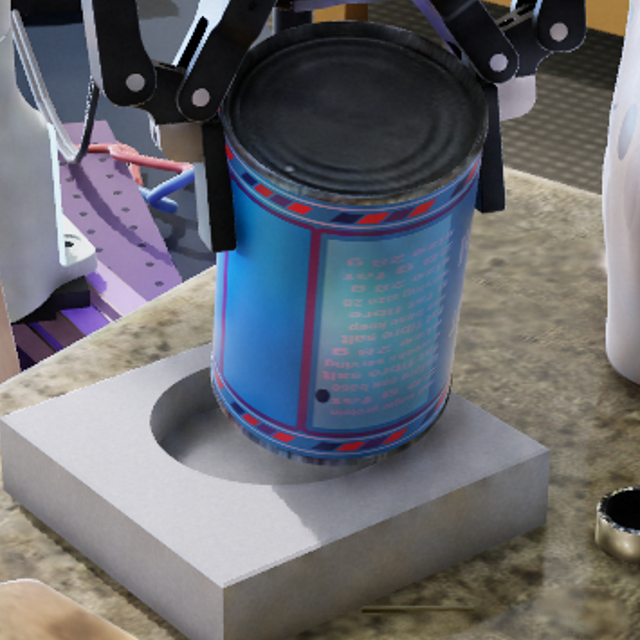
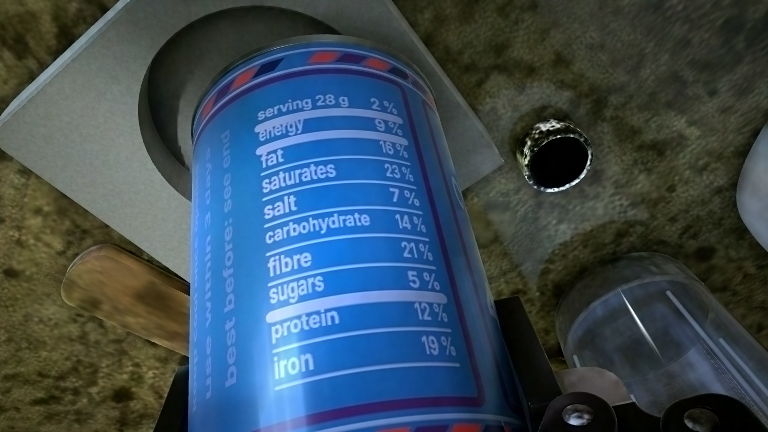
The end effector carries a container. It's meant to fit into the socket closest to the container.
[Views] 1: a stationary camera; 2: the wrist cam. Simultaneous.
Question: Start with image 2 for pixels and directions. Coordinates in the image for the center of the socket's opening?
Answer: (267, 128)
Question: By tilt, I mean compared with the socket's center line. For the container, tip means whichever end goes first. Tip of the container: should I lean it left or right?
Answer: Right.
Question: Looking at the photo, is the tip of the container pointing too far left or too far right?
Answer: It's pointing too far left.
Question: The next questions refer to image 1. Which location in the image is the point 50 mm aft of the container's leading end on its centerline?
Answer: (341, 260)
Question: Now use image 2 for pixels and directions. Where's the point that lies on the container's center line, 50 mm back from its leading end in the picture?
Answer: (337, 272)
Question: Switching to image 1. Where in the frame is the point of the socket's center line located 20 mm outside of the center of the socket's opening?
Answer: (277, 361)
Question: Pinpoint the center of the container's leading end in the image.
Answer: (331, 374)
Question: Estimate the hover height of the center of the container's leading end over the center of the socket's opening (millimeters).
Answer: 12.9 mm
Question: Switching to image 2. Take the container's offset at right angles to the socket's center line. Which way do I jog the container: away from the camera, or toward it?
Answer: away
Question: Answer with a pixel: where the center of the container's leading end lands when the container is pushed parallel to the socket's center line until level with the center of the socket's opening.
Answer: (316, 113)
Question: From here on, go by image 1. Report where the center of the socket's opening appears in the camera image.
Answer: (278, 417)
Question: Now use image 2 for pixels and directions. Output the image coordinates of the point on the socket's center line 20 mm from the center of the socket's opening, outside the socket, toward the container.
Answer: (265, 159)
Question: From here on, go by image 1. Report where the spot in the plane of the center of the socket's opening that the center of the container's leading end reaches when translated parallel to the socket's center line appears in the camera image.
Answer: (330, 410)
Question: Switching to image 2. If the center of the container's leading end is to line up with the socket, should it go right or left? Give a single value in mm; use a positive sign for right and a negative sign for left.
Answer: -16.1
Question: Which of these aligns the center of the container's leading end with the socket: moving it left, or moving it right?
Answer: Left
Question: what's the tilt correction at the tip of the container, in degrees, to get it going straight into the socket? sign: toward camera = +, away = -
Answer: -19°
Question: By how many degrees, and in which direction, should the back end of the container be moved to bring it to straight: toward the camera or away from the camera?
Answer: 19°, toward the camera
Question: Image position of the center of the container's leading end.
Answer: (318, 132)
